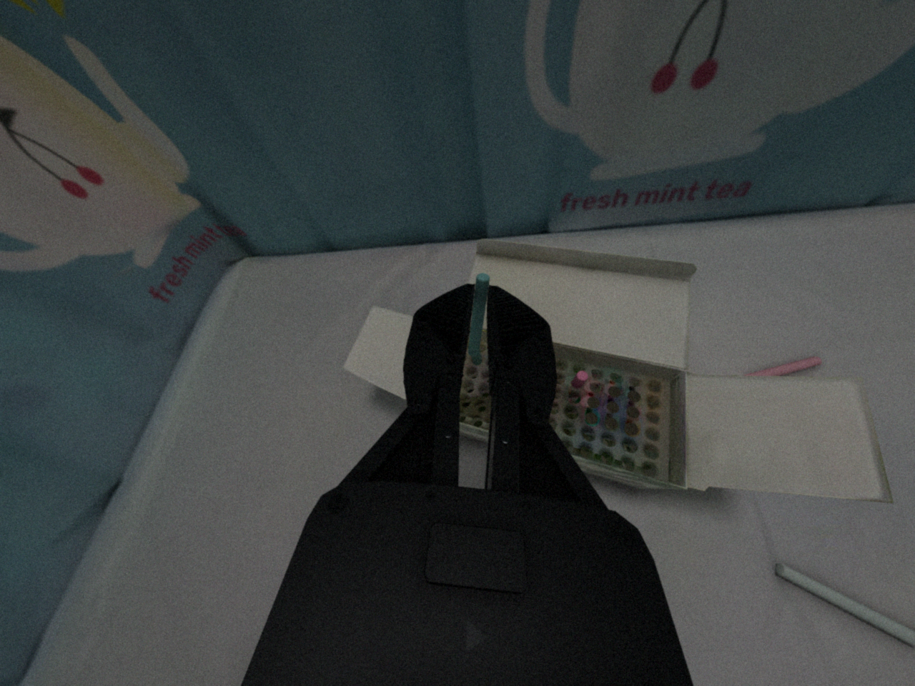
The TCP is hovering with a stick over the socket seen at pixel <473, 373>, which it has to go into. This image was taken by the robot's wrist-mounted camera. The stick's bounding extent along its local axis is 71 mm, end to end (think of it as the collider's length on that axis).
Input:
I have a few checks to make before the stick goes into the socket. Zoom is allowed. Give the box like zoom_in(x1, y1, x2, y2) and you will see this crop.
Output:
zoom_in(420, 310, 520, 410)
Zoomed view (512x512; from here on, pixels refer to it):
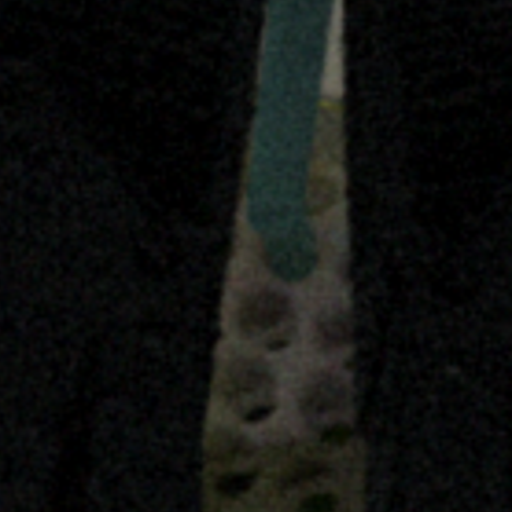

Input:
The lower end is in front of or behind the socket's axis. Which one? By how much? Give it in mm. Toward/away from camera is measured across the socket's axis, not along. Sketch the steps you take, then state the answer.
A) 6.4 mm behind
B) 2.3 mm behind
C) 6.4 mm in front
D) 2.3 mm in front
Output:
Lower end at (273, 216), socket at (272, 325)
Gap along the axis ≈ 27.6 mm
Pushed straight in, it lands at (290, 283)
Its miss has a component of 36.3 px away from the viewer
Scale that way ≈ 5.66 px/mm
Offset = 36.3 / 5.66 = 6.4 mm
Answer: A

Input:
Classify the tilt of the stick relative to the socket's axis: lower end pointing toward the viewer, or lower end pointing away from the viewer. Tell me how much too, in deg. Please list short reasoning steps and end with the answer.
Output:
Lower end at (273, 216)
30 mm back along its center line: (291, 76)
If it were straight, that would be at (250, 124)
The difference has a component of 41.5 px away from the viewer
At about 6.54 px/mm, that's 41.5 / 6.54 = 6.3 mm
Its upper end leans asin(6.3 / 30) = 12° that way, so its lower end points toward the viewer
Answer: 12° toward

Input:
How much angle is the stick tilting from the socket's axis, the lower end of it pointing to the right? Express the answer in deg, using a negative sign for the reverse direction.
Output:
-14

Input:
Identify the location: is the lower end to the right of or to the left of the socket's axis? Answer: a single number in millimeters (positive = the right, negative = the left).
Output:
4.6

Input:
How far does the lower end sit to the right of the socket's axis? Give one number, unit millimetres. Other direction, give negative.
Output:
4.6
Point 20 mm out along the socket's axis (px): (259, 280)
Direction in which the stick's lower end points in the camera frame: [-0.04, 0.66, 0.75]
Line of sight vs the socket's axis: 21°
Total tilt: 18°
